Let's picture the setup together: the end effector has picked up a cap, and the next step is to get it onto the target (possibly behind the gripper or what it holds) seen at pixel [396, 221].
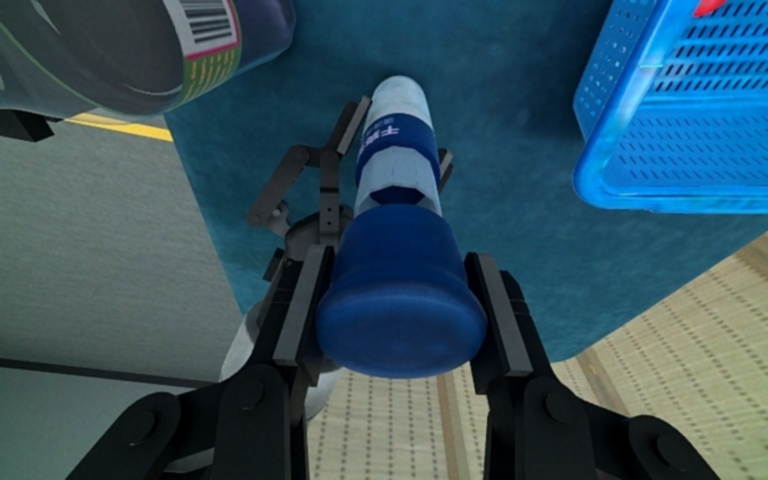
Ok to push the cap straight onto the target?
Yes. It's lined up and straight, so push it straight on.
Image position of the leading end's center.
(397, 252)
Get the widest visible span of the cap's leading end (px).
118 px
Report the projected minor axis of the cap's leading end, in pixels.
86 px
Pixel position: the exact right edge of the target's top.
(442, 221)
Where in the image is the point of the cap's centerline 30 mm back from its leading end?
(398, 321)
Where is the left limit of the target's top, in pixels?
(352, 221)
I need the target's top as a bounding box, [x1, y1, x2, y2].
[353, 181, 442, 252]
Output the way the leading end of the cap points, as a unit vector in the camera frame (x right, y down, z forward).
[0.03, -0.65, 0.76]
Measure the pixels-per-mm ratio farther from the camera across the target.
1.8
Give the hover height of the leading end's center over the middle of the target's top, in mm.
19 mm
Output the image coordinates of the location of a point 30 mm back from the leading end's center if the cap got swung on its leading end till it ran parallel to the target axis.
(397, 323)
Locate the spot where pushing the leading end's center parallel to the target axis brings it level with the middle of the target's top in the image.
(398, 221)
